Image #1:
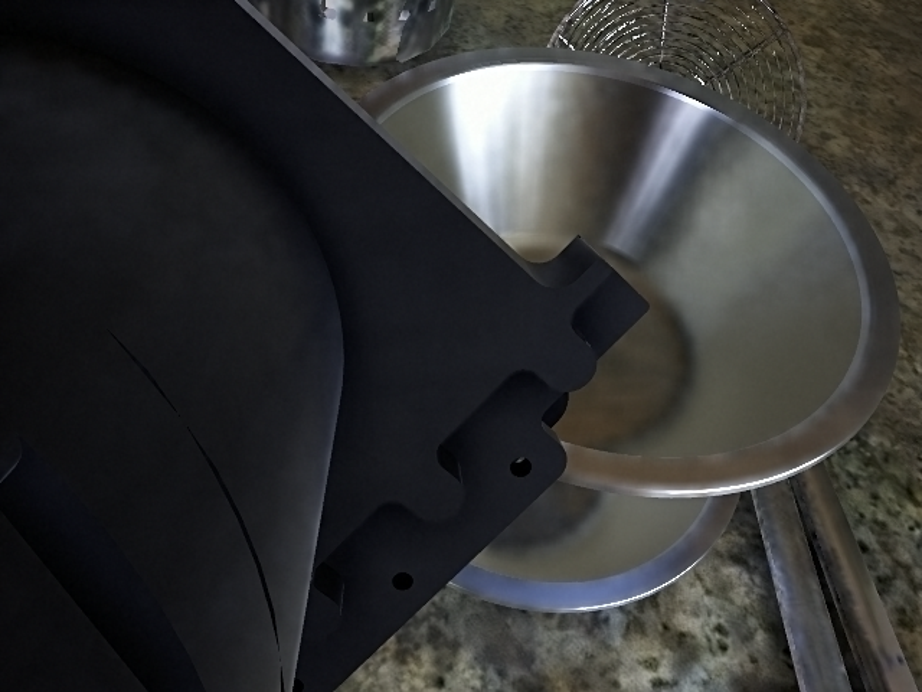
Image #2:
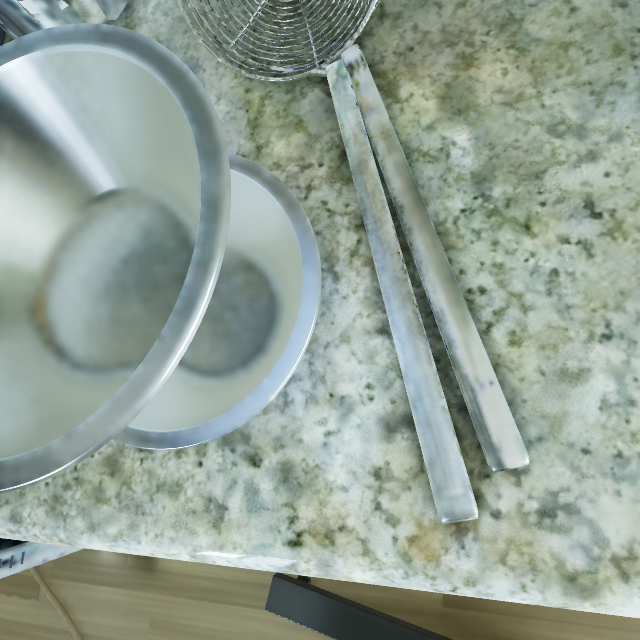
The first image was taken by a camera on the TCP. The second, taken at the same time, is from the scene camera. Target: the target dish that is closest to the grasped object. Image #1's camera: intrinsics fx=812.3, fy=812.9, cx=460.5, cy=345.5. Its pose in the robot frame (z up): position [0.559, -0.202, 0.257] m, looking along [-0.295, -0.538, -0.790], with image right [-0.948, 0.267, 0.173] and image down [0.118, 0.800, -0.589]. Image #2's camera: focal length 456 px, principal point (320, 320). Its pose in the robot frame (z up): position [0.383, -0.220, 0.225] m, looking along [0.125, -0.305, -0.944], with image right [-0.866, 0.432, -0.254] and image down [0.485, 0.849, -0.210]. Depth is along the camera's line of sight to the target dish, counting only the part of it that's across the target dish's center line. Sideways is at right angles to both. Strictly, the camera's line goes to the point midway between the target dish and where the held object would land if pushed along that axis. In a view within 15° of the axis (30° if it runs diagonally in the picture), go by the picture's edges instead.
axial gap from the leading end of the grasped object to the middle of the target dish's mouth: 0.0322 m
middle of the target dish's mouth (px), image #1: (535, 389)
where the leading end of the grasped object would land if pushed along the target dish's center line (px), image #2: (168, 303)
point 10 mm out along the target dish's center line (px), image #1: (543, 371)
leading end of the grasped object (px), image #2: (120, 283)
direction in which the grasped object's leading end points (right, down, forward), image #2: [0.28, 0.21, 0.94]
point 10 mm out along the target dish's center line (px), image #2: (157, 283)
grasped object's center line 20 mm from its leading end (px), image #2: (80, 266)
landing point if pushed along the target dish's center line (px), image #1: (531, 405)
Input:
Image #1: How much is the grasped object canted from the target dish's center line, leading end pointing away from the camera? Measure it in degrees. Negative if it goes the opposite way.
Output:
0
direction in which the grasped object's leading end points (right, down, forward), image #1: [-0.15, 0.60, 0.79]
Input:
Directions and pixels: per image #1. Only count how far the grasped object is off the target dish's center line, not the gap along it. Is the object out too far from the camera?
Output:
No
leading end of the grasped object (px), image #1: (558, 344)
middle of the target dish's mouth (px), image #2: (170, 289)
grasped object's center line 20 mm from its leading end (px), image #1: (577, 298)
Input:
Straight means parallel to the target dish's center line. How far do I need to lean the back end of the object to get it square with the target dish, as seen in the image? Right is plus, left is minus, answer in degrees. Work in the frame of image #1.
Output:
2°
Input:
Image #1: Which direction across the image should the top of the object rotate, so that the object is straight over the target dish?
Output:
Right
